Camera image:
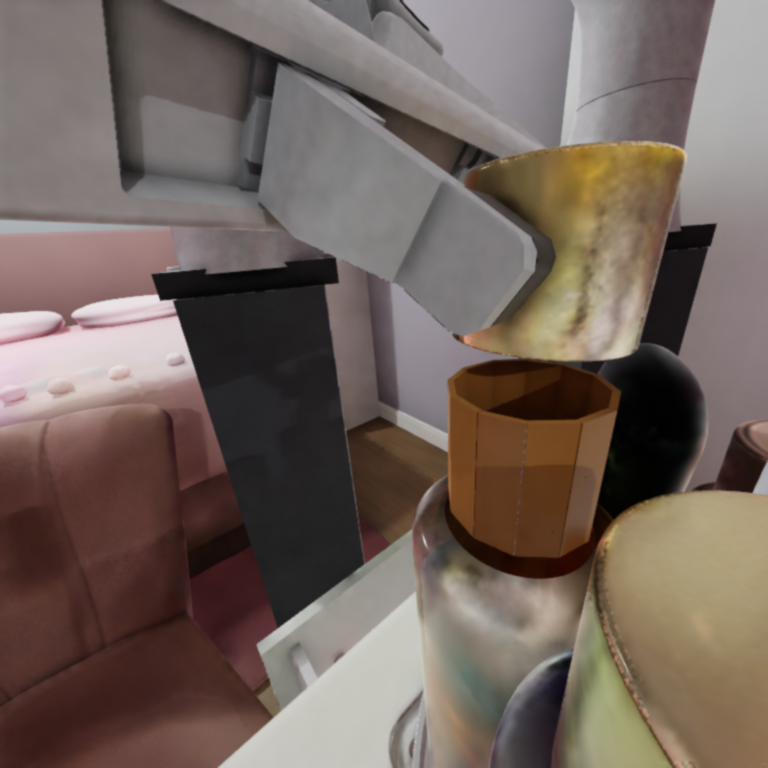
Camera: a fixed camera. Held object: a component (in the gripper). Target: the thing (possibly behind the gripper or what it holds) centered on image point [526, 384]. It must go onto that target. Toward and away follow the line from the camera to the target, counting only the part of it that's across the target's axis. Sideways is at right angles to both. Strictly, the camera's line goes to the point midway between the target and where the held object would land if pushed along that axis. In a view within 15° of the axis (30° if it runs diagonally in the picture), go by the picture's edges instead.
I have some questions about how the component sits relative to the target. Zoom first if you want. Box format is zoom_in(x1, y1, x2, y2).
zoom_in(308, 60, 768, 520)
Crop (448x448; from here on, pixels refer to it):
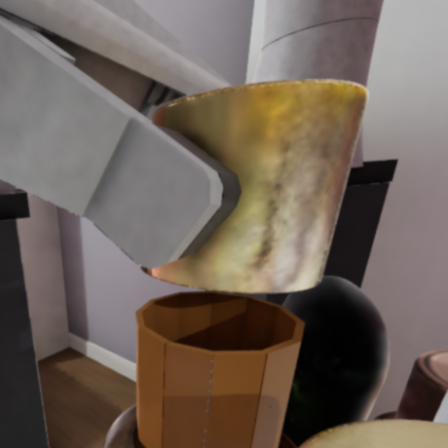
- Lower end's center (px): [222, 269]
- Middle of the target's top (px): [213, 315]
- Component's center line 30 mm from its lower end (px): [243, 131]
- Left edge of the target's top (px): [136, 309]
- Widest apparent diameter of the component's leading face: 182 px
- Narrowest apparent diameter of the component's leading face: 38 px
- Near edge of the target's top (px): [208, 352]
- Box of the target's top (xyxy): [135, 291, 304, 353]
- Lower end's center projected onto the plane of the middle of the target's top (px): [219, 296]
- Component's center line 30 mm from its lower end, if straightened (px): [235, 131]

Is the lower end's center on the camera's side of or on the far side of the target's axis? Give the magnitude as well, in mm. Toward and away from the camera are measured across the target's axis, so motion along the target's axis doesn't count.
Far side, 13.4 mm

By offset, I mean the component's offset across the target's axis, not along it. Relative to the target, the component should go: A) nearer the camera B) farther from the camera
A

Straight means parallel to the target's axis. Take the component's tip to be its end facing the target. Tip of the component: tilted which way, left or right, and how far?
2.9° to the left

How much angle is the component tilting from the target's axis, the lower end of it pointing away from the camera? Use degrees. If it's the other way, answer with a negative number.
-2.5
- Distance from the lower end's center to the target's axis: 13.5 mm
